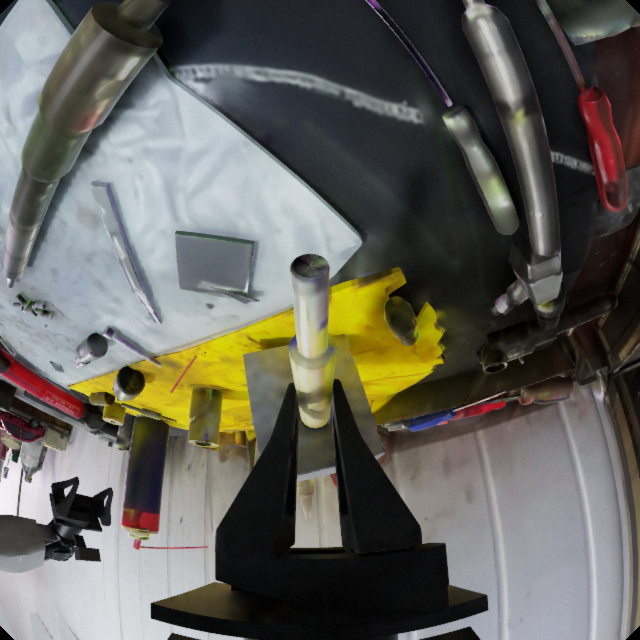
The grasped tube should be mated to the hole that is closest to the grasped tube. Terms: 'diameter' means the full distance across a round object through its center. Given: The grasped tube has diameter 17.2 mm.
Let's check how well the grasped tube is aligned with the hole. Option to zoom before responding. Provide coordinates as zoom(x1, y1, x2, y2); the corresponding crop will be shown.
zoom(260, 360, 360, 460)
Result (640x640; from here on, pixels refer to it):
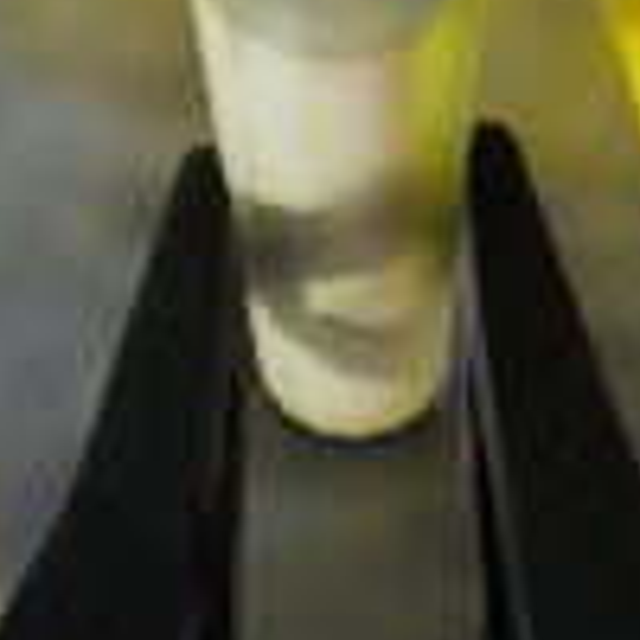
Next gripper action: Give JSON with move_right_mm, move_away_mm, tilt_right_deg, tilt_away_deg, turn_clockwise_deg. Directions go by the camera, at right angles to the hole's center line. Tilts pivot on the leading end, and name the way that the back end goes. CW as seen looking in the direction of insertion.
{"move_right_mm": 0.2, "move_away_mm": 0.2, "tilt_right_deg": 1, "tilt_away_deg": -1, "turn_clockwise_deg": 0}
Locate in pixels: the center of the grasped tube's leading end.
(353, 347)
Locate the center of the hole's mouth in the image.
(355, 350)
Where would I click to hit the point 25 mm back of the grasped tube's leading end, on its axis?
(349, 251)
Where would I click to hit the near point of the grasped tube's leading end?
(352, 439)
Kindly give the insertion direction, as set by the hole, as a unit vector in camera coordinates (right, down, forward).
[-0.02, 0.57, 0.82]
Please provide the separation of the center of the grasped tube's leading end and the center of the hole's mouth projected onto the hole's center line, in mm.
1.9
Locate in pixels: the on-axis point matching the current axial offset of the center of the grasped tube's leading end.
(355, 345)
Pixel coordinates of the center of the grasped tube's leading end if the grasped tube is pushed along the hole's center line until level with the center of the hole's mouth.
(353, 353)
